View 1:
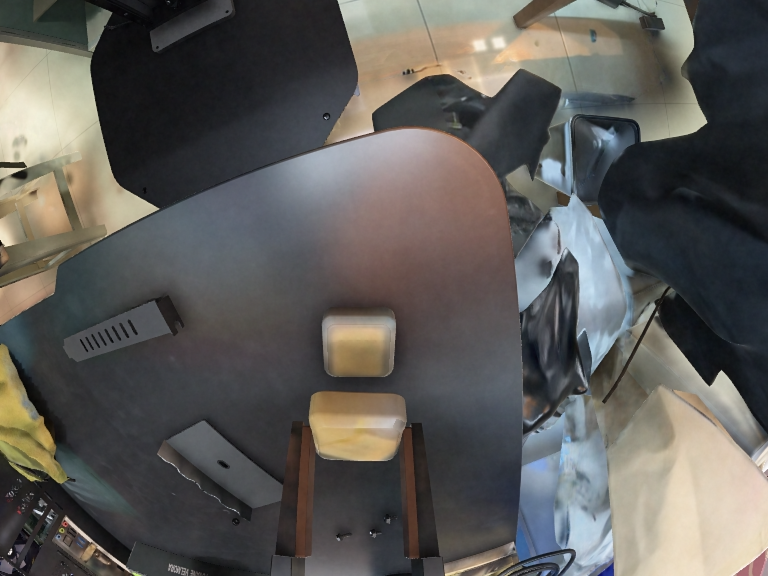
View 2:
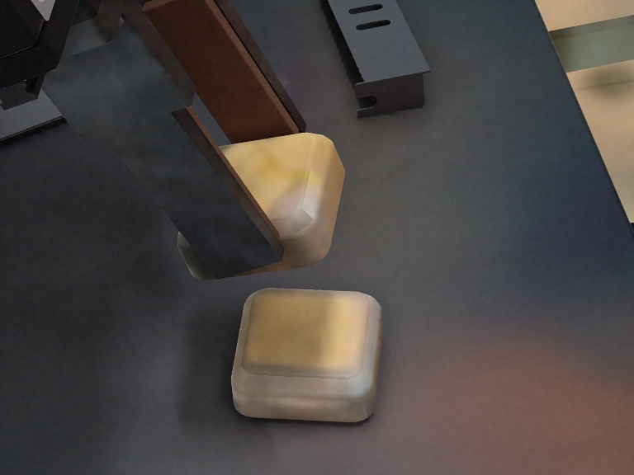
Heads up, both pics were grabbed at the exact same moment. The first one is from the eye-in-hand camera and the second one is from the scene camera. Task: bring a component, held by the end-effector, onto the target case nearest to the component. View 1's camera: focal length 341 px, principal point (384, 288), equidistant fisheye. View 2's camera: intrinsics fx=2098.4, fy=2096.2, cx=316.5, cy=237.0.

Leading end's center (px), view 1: (357, 415)
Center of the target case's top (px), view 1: (358, 352)
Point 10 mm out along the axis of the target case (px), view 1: (358, 364)
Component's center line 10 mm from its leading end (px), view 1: (356, 438)
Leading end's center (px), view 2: (269, 223)
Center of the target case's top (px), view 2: (306, 331)
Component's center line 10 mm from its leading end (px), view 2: (254, 192)
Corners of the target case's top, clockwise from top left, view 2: (251, 284), (374, 289), (363, 381), (234, 375)
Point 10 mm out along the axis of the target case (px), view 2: (303, 302)
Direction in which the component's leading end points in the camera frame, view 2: [0.32, 0.70, 0.63]
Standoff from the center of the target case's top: 35 mm
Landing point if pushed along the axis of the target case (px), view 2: (279, 329)
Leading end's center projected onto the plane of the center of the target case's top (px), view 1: (358, 363)
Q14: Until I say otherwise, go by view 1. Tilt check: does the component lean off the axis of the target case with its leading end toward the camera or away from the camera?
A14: Toward
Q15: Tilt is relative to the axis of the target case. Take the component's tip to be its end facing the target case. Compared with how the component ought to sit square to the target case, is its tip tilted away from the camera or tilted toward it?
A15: Toward it
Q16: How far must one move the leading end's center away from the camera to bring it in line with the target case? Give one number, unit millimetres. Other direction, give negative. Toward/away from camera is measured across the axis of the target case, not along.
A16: -6
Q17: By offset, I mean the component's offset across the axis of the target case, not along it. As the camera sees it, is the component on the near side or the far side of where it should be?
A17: the far side
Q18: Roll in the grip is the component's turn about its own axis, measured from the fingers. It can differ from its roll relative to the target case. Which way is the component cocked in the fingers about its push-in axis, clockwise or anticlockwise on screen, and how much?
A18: clockwise, 2°
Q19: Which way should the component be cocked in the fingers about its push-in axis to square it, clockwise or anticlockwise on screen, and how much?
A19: anticlockwise, 2°
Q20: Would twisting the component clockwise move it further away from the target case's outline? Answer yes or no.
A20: Yes
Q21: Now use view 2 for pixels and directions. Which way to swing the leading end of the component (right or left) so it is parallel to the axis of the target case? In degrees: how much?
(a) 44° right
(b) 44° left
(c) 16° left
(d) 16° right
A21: c
